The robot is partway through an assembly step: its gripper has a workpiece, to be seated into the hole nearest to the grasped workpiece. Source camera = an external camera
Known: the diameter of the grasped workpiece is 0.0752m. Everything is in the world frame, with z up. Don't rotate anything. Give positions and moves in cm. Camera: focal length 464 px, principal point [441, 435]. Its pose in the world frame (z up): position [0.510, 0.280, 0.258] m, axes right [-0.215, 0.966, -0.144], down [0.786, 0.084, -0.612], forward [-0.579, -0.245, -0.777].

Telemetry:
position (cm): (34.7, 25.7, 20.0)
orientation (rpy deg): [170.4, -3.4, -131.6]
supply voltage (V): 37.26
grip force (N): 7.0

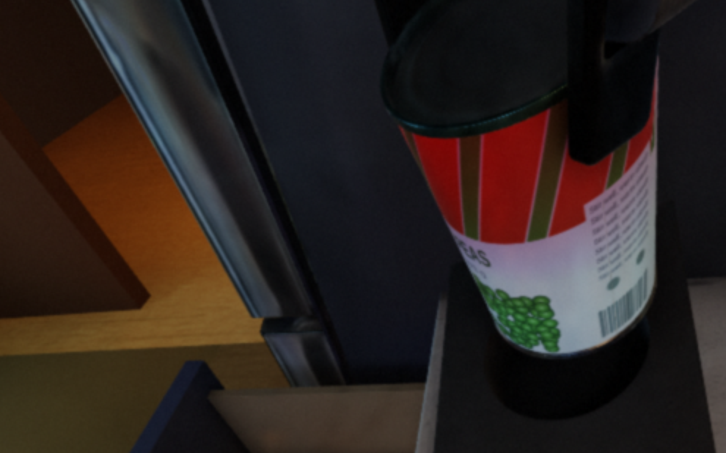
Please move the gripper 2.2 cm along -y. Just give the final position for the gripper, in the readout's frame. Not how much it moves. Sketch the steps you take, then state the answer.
Now at (34.7, 25.7, 20.0)
Move by (0.0, -2.2, 0.0)
x: 34.7 + 0.0 = 34.7
y: 25.7 - 2.2 = 23.5
z: 20.0 + 0.0 = 20.0
Answer: (34.7, 23.5, 20.0)
